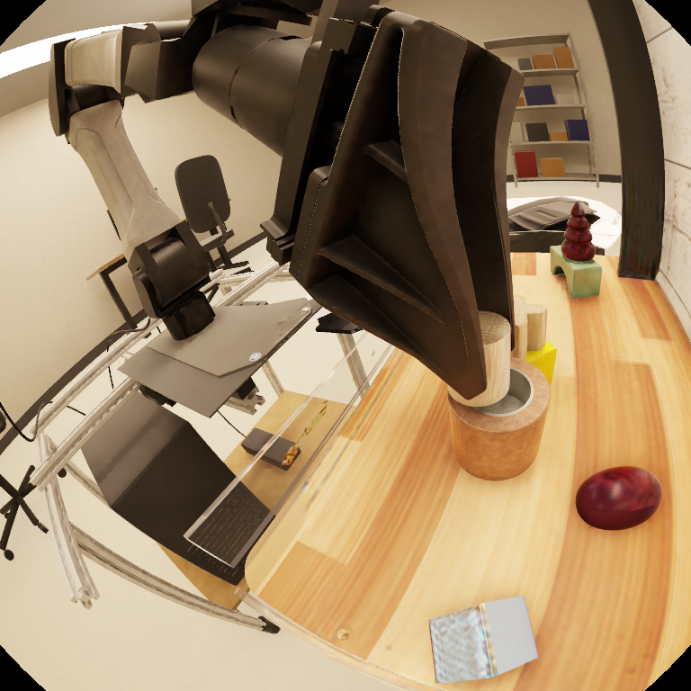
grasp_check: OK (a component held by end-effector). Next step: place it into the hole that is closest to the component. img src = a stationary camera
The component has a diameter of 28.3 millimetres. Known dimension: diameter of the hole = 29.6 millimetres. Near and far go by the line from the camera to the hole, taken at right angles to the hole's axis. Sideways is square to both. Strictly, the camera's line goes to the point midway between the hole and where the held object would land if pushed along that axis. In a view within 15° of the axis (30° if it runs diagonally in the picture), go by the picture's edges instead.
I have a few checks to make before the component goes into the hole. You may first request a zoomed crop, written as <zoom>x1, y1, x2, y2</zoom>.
<zoom>390, 290, 570, 470</zoom>
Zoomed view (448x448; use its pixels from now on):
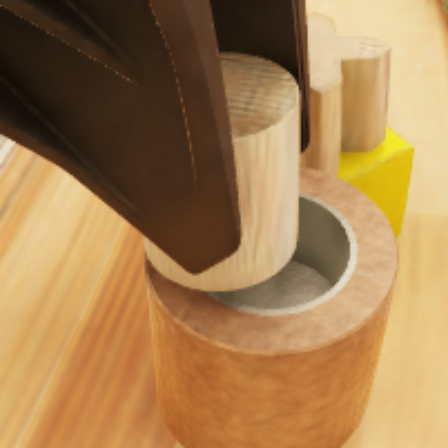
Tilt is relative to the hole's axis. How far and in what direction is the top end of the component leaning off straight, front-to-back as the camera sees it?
4° away from the camera
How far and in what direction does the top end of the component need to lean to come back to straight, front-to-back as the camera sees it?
4° toward the camera
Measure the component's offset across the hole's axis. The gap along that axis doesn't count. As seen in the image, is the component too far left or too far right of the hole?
Too far left
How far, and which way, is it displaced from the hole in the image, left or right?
9.6 mm left
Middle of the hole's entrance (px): [272, 247]
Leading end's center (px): [220, 237]
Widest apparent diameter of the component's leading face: 153 px
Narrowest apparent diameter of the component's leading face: 102 px
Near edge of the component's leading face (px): [218, 292]
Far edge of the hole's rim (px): [269, 193]
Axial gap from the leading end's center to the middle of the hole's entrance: 3.2 mm
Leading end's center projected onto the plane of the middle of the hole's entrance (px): [221, 250]
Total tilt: 4°
